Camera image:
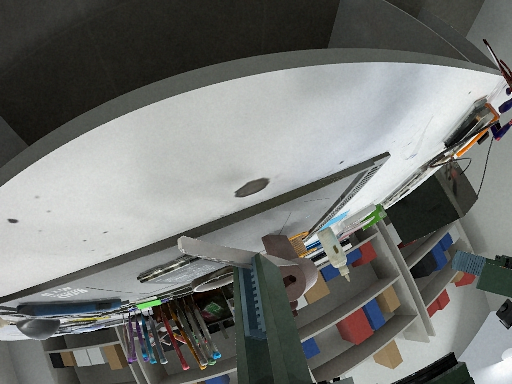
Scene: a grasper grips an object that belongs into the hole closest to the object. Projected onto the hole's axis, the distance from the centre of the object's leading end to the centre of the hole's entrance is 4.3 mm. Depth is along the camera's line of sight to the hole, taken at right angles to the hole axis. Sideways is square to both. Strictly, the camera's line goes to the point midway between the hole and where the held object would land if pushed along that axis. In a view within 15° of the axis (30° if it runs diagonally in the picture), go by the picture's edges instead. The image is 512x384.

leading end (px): [289, 267]
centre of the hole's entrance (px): [285, 282]
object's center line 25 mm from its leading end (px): [279, 265]
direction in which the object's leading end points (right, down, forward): [0.45, 0.36, 0.81]
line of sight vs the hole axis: 22.7°
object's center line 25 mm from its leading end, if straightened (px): [279, 271]
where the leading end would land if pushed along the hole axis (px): [290, 267]
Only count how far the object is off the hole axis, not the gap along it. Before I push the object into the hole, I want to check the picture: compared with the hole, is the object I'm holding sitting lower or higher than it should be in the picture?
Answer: higher
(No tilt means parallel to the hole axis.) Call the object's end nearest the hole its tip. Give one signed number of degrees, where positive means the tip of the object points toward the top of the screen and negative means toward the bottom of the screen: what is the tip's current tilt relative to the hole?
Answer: -9.6
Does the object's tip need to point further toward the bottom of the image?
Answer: No
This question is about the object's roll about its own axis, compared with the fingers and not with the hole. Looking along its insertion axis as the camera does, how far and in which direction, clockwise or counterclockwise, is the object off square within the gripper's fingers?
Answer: It's 5.5° clockwise off square in the fingers.
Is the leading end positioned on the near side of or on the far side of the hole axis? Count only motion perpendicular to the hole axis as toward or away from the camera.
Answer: near side
